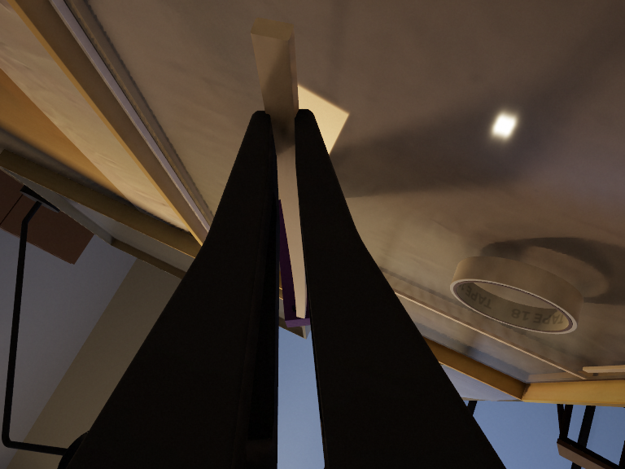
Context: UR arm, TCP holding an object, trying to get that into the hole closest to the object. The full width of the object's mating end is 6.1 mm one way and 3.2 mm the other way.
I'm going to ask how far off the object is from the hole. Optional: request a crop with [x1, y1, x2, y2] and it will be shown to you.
[260, 250, 360, 350]
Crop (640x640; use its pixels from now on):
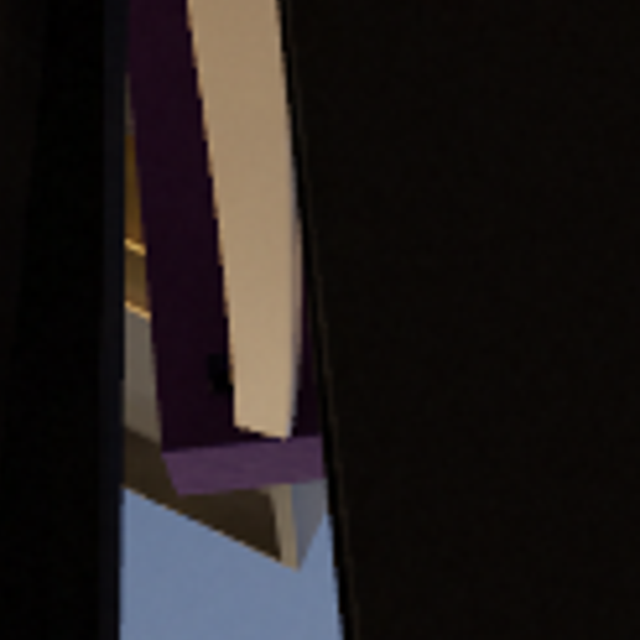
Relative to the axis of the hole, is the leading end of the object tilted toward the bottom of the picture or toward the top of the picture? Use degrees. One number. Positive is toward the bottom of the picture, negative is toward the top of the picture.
1
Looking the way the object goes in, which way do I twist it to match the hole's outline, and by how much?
Counterclockwise, 21°
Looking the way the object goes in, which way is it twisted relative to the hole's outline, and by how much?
Clockwise, 21°
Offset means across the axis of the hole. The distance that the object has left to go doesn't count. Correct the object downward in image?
No
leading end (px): [265, 418]
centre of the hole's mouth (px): [240, 370]
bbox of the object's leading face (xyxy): [234, 396, 296, 440]
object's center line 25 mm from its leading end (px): [261, 374]
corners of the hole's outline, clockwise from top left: [205, 354], [272, 346], [276, 387], [208, 394]
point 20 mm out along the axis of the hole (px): [234, 336]
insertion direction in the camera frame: [0.00, 0.33, 0.94]
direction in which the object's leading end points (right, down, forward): [-0.01, 0.34, 0.94]
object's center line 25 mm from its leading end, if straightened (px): [259, 377]
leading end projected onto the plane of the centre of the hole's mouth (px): [265, 422]
